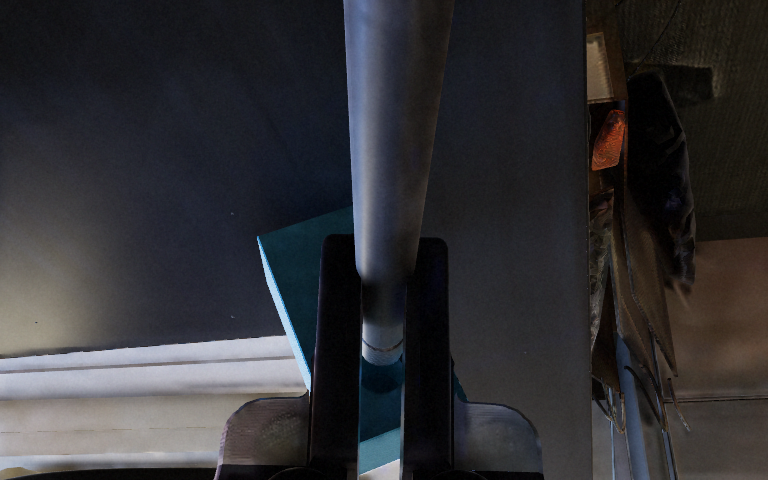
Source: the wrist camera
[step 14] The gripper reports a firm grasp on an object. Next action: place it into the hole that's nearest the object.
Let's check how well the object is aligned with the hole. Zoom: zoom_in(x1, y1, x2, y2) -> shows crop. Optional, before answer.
zoom_in(300, 240, 490, 430)
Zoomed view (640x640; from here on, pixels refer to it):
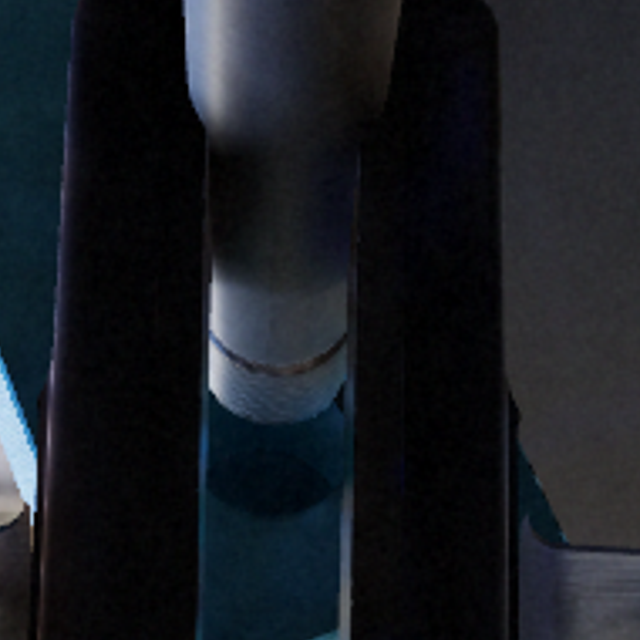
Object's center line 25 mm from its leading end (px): (279, 244)
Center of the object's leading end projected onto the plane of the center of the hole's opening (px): (271, 396)
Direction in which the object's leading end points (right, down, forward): [-0.02, 0.37, 0.93]
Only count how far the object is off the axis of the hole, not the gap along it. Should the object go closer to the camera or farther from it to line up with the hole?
Closer
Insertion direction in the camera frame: [-0.02, 0.51, 0.86]
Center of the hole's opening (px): (269, 441)
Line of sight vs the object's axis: 14°
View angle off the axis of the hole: 21°
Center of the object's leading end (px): (273, 360)
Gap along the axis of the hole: 6 mm
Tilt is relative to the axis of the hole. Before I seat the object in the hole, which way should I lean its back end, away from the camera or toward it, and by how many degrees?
Away from the camera, by 9 degrees.
